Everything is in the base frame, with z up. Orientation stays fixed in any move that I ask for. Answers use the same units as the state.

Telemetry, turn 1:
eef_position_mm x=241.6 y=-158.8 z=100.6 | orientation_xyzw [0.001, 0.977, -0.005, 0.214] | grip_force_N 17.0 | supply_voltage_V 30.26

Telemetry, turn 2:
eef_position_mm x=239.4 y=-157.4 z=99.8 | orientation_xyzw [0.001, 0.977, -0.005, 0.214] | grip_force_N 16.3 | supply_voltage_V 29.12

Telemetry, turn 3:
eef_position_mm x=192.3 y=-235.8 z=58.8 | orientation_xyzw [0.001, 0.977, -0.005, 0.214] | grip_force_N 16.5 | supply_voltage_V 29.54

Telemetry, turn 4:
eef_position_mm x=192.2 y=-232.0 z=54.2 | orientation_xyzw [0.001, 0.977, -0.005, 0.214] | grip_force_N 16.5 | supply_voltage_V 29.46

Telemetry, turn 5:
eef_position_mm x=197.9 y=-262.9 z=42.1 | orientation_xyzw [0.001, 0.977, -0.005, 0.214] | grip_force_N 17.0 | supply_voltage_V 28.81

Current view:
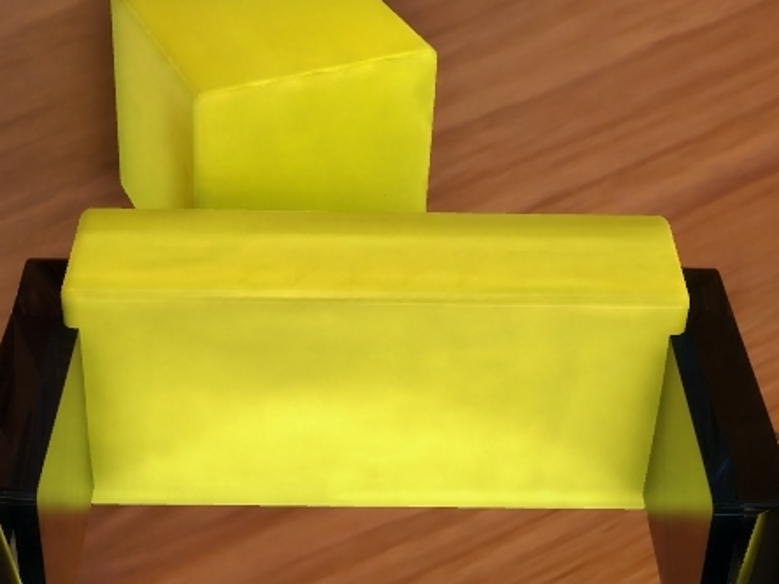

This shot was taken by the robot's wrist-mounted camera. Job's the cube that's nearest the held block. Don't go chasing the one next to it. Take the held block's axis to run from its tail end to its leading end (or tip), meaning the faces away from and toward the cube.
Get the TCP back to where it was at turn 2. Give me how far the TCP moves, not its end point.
x=41.5 y=105.5 z=57.7
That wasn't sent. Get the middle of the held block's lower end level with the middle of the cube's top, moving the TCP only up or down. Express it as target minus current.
x=0.0 y=0.0 z=-14.0
